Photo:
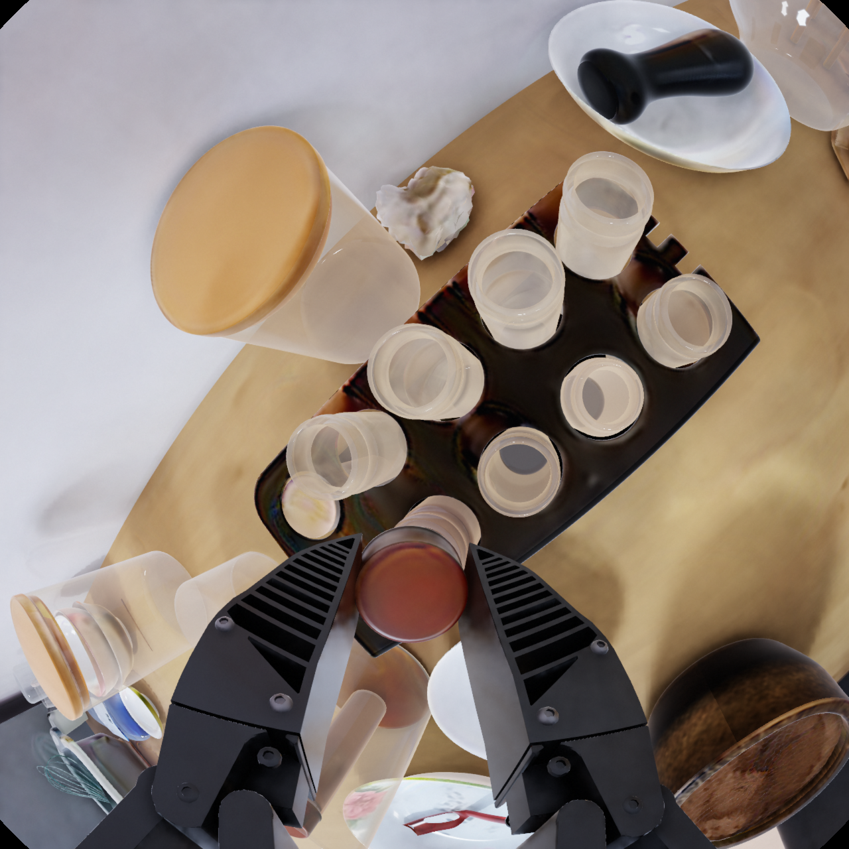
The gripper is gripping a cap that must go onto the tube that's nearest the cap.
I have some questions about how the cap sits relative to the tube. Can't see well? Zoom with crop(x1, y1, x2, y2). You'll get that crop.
crop(320, 460, 510, 650)
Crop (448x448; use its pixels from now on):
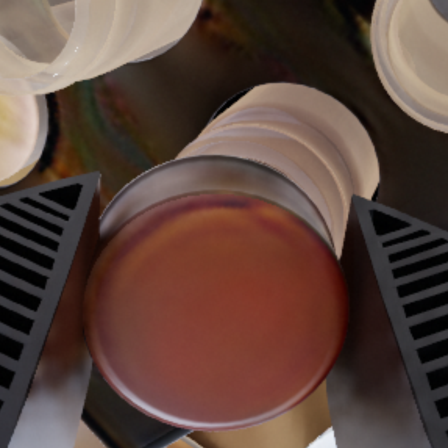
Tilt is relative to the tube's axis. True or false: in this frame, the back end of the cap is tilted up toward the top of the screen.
True
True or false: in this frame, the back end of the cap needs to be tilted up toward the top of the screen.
False
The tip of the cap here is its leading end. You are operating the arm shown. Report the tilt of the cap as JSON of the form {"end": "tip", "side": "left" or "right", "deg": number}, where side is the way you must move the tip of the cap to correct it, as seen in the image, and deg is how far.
{"end": "tip", "side": "right", "deg": 19}
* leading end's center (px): (212, 272)
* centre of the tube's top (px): (239, 233)
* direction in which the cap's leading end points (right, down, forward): [-0.07, 0.01, 1.00]
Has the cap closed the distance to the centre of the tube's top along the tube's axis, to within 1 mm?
no
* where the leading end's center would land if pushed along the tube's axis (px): (240, 236)
